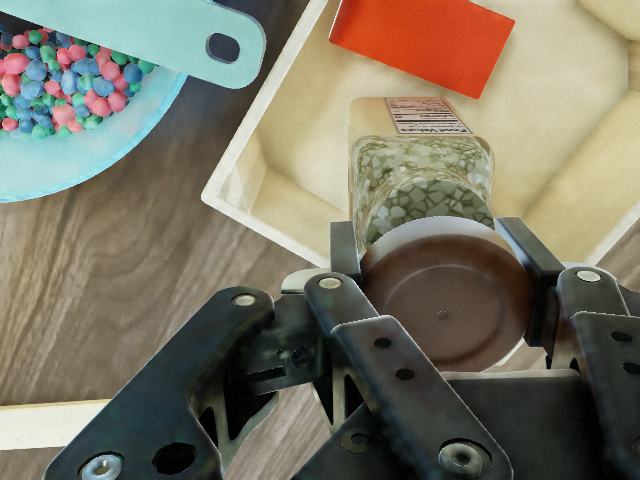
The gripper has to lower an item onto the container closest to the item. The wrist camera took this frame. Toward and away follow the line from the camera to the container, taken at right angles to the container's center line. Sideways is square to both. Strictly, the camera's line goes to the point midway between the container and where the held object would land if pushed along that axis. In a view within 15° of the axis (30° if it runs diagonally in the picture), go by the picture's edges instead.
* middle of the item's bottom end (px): (435, 291)
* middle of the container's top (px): (430, 242)
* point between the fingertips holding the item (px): (419, 246)
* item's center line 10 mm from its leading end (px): (442, 312)
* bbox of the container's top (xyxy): [361, 177, 501, 302]
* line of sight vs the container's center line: 26.0 deg
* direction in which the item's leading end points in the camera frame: [0.02, -0.46, 0.89]
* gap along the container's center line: 0.004 m
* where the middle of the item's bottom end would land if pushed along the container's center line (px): (432, 283)
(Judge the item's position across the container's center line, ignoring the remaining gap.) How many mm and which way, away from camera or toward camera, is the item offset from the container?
12 mm away from the camera.
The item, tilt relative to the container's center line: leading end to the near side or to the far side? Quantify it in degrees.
near side, 3.5 deg
